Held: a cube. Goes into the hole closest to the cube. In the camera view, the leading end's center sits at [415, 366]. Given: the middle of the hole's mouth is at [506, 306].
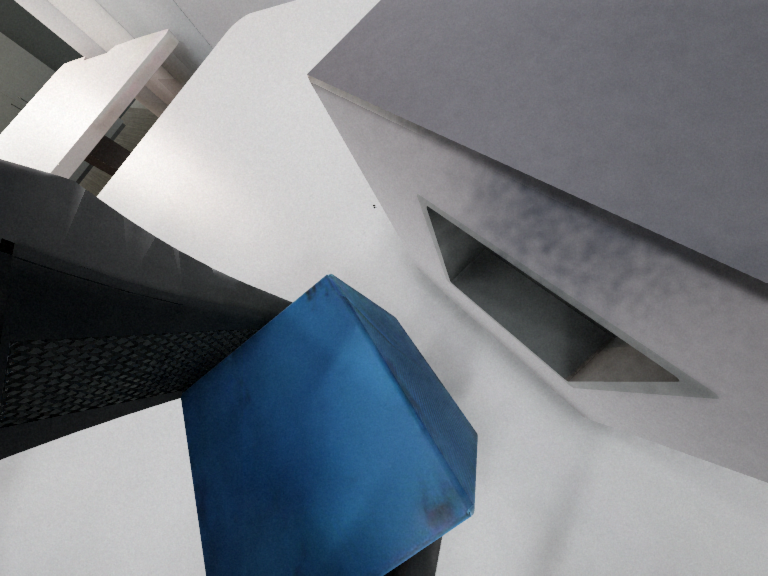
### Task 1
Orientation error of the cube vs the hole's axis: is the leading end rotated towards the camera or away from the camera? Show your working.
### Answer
If it were straight, the cube would be seen about 98° from end-on
It's seen about 100° from end-on
Its rear end leans 100 - 98 = 2° away from the camera, so its leading end points towards the camera
Answer: Towards
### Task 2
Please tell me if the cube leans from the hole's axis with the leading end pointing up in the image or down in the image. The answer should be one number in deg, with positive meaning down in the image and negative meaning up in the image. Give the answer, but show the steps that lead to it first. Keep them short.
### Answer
Leading end at [415, 366]
30 mm back along its center line: [333, 427]
If it were straight, that would be at [338, 439]
The difference has a component of 12.7 px up in the image
At about 3.73 px/mm, that's 12.7 / 3.73 = 3.4 mm
Its rear end leans asin(3.4 / 30) = 7° that way, so its leading end points down in the image
Answer: 7
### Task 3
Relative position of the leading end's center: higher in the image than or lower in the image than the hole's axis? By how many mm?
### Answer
5.1 mm higher
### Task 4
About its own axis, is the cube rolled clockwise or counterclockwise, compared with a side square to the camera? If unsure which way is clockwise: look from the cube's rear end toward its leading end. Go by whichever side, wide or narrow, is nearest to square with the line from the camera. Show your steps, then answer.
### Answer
Across its leading end, its midline runs from [371, 299] to [478, 460]
Square to the camera, that would run from [367, 296] to [478, 453]
So it's rolled about 9° counterclockwise
Answer: Counterclockwise
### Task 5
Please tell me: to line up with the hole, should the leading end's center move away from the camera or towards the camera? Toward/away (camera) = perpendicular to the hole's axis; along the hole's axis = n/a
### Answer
Away
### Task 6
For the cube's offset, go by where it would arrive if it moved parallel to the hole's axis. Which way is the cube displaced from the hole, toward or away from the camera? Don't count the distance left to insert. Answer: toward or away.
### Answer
toward
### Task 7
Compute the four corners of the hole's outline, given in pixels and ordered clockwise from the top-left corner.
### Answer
[425, 204], [685, 382], [567, 381], [450, 282]
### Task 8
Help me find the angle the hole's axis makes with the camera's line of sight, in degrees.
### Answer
75
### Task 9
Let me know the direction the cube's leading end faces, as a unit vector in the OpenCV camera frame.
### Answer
[0.78, -0.62, -0.09]
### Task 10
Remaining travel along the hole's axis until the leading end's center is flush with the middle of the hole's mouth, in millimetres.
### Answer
29.7 mm
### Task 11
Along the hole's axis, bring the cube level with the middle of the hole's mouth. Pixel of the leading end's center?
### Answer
[494, 291]
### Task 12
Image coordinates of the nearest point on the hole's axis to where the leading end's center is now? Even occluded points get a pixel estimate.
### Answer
[429, 379]
